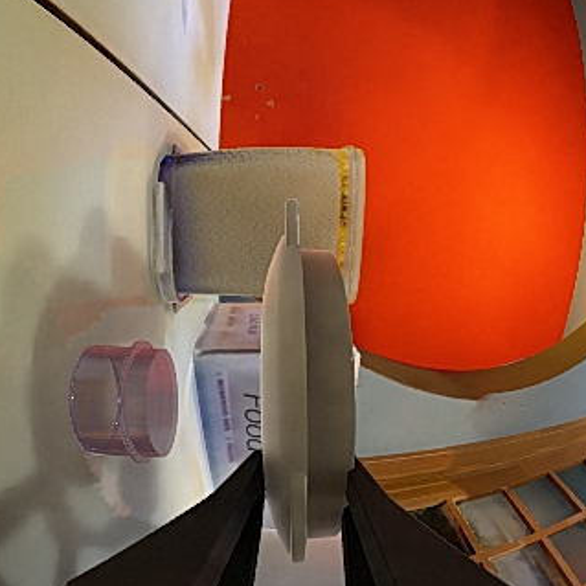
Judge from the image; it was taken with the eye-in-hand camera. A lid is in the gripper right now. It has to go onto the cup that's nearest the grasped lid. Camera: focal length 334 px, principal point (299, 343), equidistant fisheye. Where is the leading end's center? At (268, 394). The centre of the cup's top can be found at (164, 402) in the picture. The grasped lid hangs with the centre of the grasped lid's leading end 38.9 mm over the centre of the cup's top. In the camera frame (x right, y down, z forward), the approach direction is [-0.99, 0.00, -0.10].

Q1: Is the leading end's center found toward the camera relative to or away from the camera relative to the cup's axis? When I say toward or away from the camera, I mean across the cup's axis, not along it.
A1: away
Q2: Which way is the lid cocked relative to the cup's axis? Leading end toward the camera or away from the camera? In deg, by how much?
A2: 3.2 degrees away
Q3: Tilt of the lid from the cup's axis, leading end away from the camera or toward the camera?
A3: away
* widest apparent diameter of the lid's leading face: 251 px
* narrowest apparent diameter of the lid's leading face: 14 px
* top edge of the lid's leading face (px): (268, 277)
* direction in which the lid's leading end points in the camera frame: [-1.00, 0.01, -0.05]
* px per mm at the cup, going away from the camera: 0.8
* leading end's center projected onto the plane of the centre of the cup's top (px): (182, 394)
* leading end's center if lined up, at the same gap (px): (269, 403)
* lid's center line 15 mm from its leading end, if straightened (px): (301, 394)
